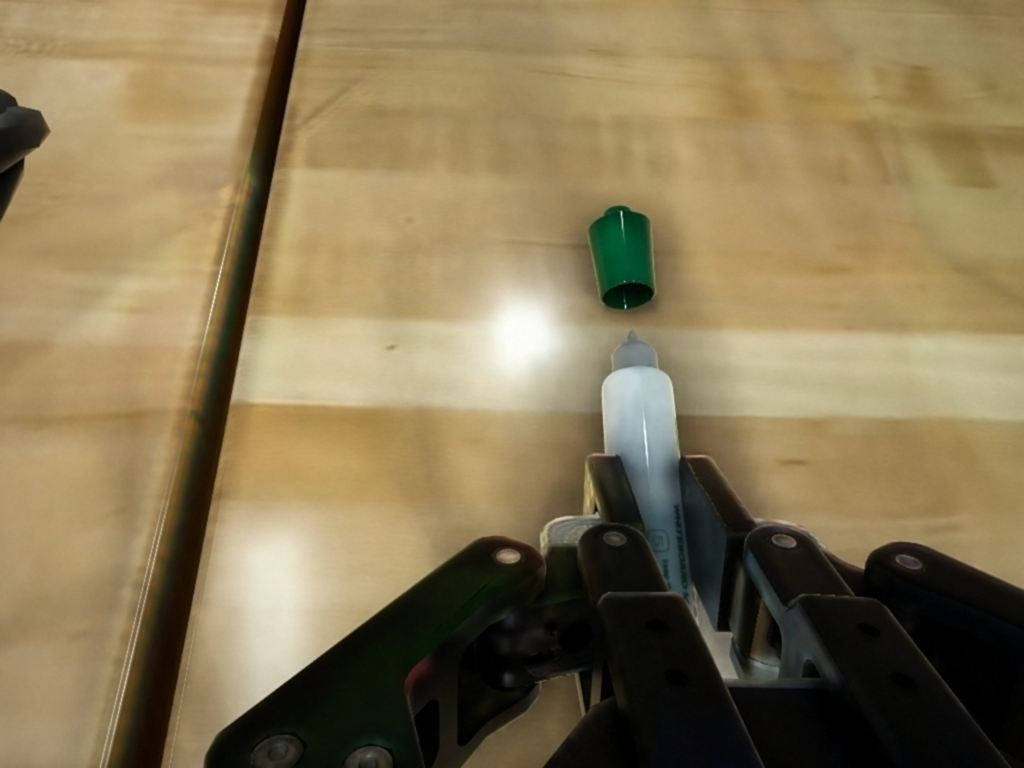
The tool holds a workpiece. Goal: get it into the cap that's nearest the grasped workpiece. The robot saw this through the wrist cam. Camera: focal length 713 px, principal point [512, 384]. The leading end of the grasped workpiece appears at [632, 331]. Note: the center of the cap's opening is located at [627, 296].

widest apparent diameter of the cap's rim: 51 px
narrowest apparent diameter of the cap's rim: 25 px
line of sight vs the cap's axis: 60°
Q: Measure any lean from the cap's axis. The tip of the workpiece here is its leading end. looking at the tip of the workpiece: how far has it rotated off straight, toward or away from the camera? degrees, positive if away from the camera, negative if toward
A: +6°
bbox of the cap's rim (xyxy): [602, 282, 653, 308]
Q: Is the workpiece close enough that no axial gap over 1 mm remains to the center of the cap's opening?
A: no
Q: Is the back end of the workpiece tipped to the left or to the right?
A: left
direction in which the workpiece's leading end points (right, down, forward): [0.01, -0.88, 0.48]
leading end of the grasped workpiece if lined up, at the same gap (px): [632, 334]
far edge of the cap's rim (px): [629, 308]
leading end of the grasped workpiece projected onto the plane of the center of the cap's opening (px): [626, 292]
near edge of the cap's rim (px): [626, 283]
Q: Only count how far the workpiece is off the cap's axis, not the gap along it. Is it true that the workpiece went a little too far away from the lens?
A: No
